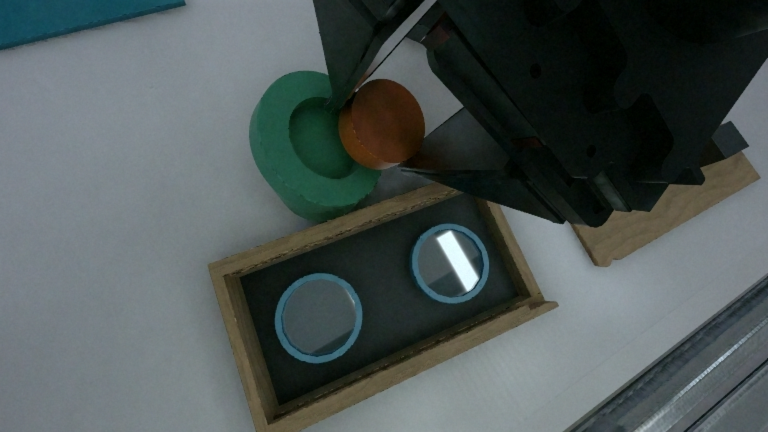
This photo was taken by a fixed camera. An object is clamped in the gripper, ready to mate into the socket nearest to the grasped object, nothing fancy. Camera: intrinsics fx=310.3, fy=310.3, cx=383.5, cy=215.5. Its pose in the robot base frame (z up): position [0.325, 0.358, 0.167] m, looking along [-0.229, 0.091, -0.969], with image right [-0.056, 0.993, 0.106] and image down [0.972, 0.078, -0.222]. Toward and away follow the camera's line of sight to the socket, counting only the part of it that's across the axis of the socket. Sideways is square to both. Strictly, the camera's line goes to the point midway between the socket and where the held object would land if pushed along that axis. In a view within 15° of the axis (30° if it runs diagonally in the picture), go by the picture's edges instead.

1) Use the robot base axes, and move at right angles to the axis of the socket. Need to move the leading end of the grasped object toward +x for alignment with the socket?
Yes
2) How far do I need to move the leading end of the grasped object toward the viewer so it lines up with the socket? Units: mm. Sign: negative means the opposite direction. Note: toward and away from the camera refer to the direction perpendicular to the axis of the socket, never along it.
17.2
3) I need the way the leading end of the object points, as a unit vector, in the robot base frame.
[-0.12, -0.38, -0.92]
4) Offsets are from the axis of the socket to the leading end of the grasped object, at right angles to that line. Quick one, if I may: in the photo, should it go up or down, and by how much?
Up, 8.8 mm
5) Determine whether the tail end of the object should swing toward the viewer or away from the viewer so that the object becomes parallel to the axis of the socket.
Away
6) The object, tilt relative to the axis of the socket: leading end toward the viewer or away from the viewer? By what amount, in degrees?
11° away
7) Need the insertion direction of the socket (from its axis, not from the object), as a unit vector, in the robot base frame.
[0.00, -0.52, -0.85]
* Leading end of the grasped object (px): (375, 131)
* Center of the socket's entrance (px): (329, 137)
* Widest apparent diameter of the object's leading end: 80 px
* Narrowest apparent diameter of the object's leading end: 66 px
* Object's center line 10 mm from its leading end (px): (385, 124)
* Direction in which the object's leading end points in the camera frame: [-0.46, 0.06, 0.88]
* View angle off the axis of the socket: 36°
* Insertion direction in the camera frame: [-0.61, 0.15, 0.78]
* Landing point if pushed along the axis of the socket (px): (364, 137)
